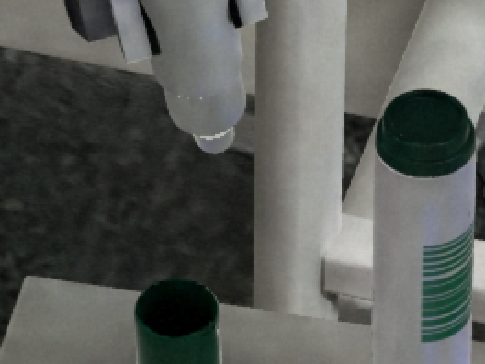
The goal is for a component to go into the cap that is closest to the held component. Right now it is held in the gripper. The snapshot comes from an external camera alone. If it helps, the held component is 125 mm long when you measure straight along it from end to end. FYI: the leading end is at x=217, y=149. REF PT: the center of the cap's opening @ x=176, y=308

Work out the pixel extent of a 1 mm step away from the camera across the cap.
3.9
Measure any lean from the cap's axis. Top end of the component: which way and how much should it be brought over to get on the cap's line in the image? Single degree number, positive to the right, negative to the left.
6°
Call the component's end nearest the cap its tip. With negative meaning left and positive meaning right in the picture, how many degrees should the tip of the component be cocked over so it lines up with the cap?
-6°
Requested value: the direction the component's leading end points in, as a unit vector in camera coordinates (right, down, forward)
[0.12, 0.56, 0.82]
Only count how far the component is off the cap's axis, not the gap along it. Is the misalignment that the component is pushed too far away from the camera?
Yes
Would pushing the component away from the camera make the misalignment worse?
Yes
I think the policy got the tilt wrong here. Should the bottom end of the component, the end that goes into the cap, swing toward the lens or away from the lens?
toward
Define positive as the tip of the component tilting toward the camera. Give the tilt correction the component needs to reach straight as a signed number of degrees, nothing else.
14
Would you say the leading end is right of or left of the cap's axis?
Right
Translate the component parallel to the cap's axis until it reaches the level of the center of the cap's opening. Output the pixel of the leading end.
x=218, y=285
